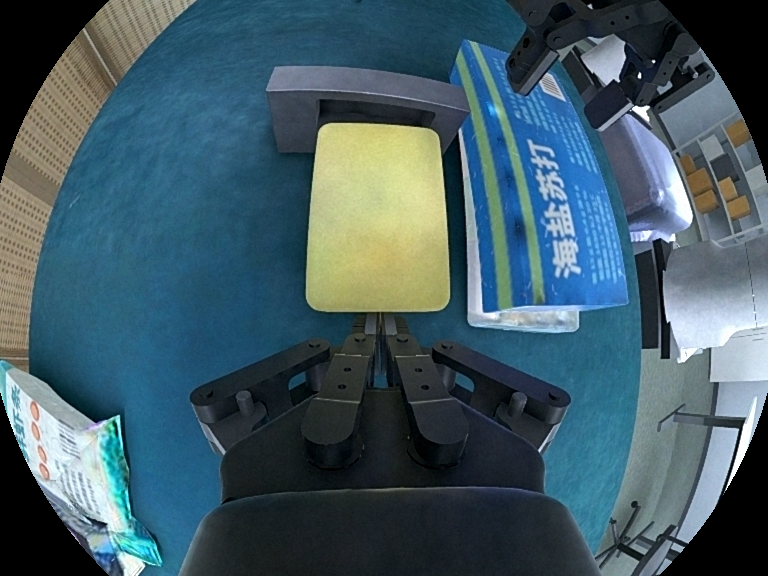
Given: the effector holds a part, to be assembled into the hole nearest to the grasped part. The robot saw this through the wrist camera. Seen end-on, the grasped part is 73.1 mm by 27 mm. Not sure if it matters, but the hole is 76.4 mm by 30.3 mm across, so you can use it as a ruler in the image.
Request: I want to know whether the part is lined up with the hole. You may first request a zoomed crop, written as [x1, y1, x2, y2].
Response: [230, 0, 530, 300]
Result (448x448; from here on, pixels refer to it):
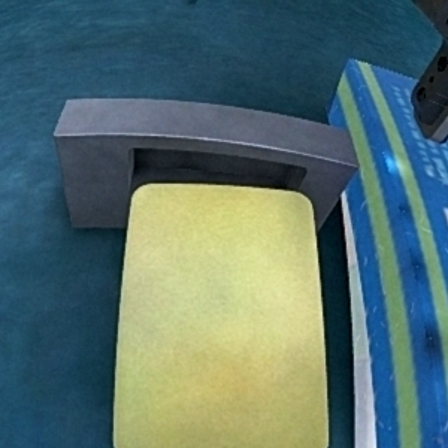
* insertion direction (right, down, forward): [-0.01, -0.98, 0.17]
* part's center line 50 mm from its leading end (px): (220, 305)

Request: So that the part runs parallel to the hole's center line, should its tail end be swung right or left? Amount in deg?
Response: right, 0.5°
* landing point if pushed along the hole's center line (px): (221, 182)

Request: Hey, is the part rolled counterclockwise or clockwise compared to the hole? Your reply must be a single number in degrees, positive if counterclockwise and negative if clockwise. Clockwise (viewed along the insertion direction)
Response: 4.8

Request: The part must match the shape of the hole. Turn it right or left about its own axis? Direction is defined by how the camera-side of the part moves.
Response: right
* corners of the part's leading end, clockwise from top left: (141, 181), (304, 190), (289, 224), (146, 218)
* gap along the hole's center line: 13 mm
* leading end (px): (221, 202)
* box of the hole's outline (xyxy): [128, 147, 309, 209]

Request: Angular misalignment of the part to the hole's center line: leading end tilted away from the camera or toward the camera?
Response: toward

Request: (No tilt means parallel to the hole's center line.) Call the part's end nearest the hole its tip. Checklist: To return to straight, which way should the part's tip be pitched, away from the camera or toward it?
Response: The tip should be pitched 4.1° away from the camera.

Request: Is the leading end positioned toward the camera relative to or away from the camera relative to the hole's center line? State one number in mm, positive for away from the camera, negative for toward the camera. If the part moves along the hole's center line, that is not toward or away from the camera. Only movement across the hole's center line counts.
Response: 3

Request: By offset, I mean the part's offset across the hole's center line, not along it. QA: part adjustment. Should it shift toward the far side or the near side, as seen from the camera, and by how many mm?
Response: Near side, 3 mm
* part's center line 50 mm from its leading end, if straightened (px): (221, 301)
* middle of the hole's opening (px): (215, 178)
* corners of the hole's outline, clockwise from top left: (128, 147), (309, 168), (288, 209), (128, 194)

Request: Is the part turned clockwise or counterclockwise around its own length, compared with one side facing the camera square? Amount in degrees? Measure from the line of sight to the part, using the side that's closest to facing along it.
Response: clockwise, 4.7°
